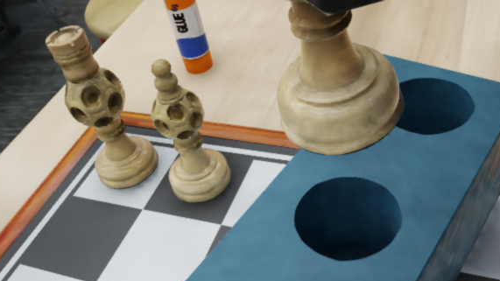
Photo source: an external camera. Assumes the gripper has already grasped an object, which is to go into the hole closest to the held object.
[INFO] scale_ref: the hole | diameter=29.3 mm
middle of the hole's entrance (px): (347, 215)
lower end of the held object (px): (341, 111)
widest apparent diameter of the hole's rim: 108 px
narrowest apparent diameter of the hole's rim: 83 px
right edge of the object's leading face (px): (404, 101)
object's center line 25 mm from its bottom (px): (322, 22)
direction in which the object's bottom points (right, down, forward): [0.26, 0.64, 0.73]
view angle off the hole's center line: 38.2°
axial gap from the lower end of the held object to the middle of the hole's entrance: 35.5 mm
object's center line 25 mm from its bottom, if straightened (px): (334, 15)
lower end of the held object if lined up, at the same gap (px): (340, 119)
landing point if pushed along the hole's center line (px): (347, 206)

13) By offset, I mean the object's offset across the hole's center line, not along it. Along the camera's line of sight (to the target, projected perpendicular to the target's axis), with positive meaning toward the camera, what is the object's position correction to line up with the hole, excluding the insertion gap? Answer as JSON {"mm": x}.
{"mm": 3.0}

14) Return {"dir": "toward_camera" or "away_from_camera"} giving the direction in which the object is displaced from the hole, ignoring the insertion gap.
{"dir": "away_from_camera"}

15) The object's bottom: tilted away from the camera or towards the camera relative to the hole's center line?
away

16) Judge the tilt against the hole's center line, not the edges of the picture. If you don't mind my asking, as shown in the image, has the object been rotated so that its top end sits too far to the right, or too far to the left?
Its top end sits 5.7° too far to the left.

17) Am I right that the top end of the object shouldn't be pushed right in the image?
No
